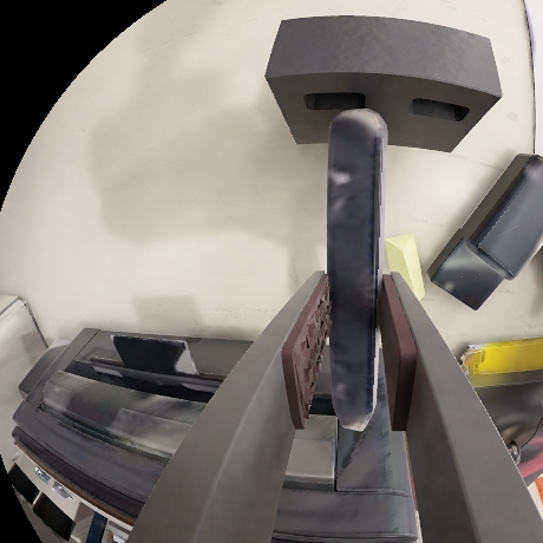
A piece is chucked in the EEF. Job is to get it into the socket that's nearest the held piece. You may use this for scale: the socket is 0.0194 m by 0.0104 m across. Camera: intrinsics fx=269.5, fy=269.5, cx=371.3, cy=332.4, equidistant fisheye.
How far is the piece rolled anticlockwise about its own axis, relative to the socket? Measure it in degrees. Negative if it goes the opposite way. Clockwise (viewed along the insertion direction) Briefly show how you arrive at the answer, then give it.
Across its leading end, its midline runs from (341, 113) to (378, 110)
Matched to the socket, that would run from (340, 111) to (378, 112)
So it's rolled about 17° anticlockwise
Final answer: 17
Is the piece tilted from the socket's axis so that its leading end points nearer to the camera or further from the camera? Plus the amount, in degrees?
12° nearer
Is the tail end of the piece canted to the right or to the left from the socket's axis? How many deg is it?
1° right
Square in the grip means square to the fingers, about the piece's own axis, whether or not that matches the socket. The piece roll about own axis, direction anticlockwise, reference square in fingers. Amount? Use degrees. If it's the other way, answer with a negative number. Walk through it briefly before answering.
Across its leading end, its midline runs from (341, 113) to (378, 110)
Square in the fingers, that would run from (340, 112) to (378, 112)
So it's rolled about 15° anticlockwise
Final answer: 15
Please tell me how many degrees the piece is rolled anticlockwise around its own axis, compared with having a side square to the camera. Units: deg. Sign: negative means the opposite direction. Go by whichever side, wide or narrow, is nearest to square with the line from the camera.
17
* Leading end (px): (359, 112)
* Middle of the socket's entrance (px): (334, 101)
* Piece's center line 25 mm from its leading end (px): (356, 181)
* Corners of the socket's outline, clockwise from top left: (302, 94), (366, 93), (364, 110), (307, 110)
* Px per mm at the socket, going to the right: 3.1
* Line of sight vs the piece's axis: 68°
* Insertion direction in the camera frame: [0.03, -0.97, -0.22]
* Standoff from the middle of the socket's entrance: 3.0 mm
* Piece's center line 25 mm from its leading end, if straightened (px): (355, 178)
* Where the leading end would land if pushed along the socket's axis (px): (359, 105)
